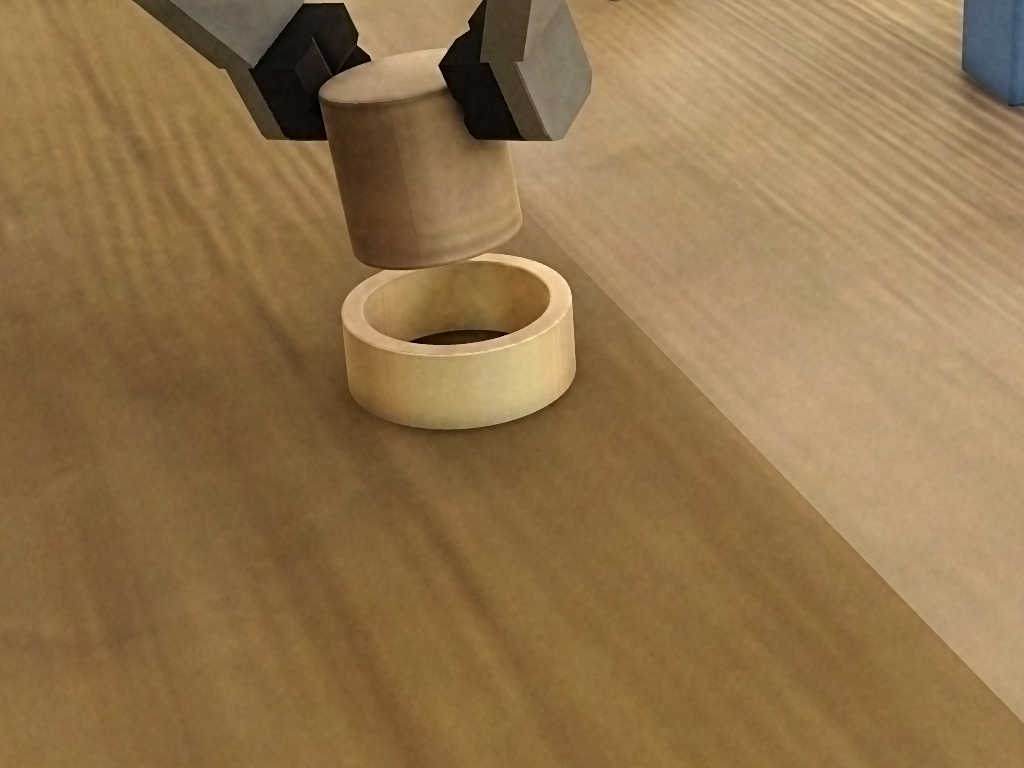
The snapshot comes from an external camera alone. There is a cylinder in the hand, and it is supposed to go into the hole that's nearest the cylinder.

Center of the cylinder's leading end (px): (438, 238)
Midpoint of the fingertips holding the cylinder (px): (432, 123)
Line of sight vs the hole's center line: 64°
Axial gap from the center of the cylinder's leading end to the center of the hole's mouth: 14 mm
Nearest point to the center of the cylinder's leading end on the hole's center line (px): (450, 229)
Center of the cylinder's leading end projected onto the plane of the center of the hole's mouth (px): (444, 311)
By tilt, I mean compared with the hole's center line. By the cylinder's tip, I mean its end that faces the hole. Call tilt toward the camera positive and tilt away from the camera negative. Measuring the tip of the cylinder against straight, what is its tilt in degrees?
+5°
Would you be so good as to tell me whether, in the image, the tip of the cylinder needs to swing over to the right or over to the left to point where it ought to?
It needs to swing 6° over to the left.
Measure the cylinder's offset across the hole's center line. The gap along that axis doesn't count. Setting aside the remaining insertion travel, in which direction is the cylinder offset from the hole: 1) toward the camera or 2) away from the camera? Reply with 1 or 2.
1
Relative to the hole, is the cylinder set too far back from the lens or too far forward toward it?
Too far forward toward the lens, 4 mm.
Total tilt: 8°
